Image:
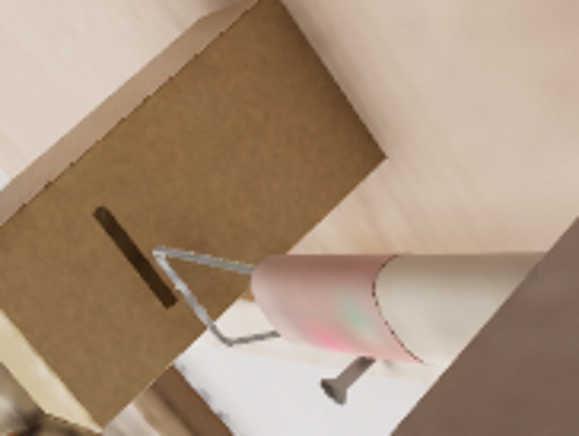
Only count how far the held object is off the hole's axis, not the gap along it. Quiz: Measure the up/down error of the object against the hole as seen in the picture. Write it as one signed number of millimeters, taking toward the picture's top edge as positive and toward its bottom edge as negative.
-6.5 mm
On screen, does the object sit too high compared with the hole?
No
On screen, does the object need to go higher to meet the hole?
Yes
